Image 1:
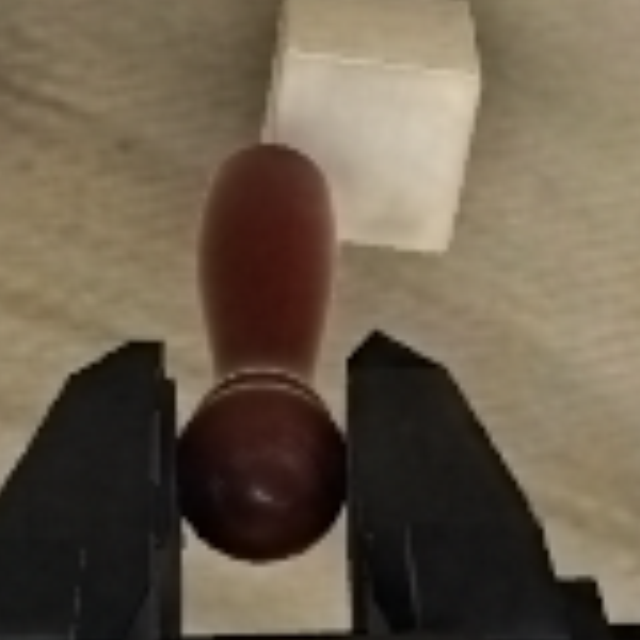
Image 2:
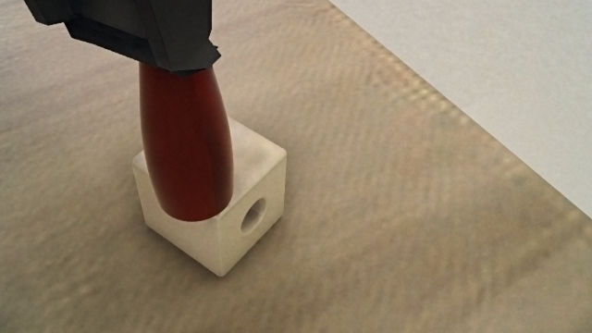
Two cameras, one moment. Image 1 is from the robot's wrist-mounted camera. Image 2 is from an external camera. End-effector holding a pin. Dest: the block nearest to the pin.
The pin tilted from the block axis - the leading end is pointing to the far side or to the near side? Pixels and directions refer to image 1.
Far side
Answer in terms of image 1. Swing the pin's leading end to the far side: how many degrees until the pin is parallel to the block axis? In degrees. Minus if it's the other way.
-3.3
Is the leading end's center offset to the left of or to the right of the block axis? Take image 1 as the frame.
Left
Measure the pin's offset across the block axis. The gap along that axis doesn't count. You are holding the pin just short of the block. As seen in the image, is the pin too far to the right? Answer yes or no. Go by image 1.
No
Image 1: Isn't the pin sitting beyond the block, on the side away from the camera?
Yes
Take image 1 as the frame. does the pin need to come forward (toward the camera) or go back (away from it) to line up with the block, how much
forward, 4.7 mm
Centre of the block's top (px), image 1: (367, 157)
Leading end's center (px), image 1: (268, 198)
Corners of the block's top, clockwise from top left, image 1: (282, 52), (484, 78), (448, 257), (255, 235)
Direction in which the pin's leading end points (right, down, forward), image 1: [0.00, -0.29, 0.96]
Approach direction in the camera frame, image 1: [-0.01, -0.35, 0.94]
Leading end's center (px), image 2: (195, 193)
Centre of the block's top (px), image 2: (210, 153)
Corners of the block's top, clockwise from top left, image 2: (128, 158), (204, 99), (289, 149), (217, 217)
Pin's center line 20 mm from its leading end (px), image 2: (186, 133)
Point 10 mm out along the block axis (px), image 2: (209, 125)
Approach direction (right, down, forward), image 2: [-0.07, 0.66, 0.75]
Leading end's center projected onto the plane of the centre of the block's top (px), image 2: (196, 199)
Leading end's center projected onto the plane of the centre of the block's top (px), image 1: (268, 191)
